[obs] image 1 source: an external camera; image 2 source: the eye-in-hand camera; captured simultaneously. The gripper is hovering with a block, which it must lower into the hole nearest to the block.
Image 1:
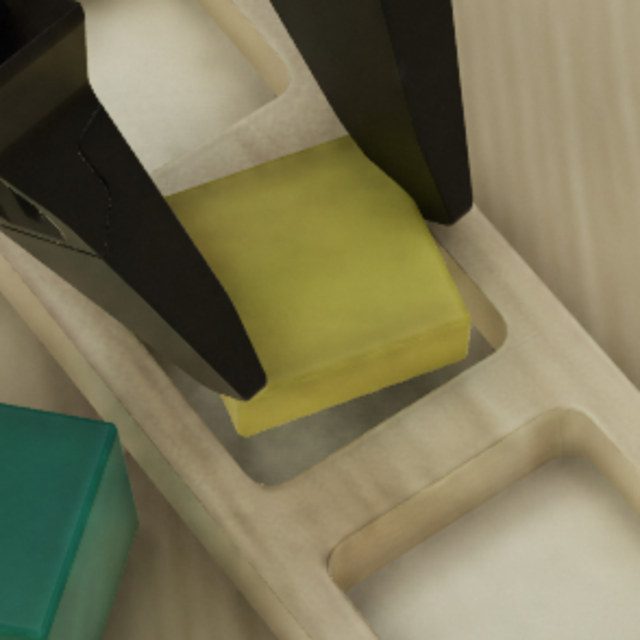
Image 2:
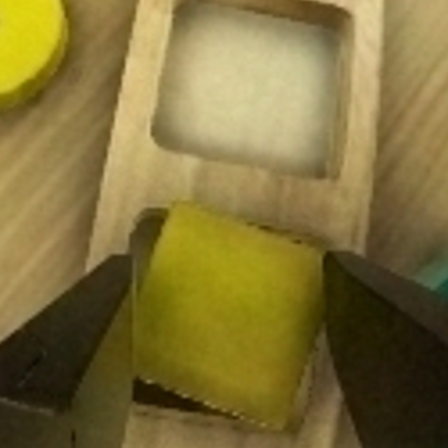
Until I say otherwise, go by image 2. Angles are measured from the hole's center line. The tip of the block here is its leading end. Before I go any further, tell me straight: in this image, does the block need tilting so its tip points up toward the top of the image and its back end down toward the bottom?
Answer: Yes
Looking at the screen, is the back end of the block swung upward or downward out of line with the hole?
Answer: upward
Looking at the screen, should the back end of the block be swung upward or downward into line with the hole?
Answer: downward
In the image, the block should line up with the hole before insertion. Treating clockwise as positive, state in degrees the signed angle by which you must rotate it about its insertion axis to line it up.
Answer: -12°
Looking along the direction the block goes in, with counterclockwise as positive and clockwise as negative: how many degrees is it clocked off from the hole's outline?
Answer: -12°
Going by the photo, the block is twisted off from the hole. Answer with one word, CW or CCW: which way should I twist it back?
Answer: CCW
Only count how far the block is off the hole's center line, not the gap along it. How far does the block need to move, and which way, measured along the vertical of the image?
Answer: 0.7 mm toward the bottom
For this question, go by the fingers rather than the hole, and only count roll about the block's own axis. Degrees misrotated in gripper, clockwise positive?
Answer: +22°
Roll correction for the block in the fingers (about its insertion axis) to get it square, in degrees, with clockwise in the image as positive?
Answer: -22°
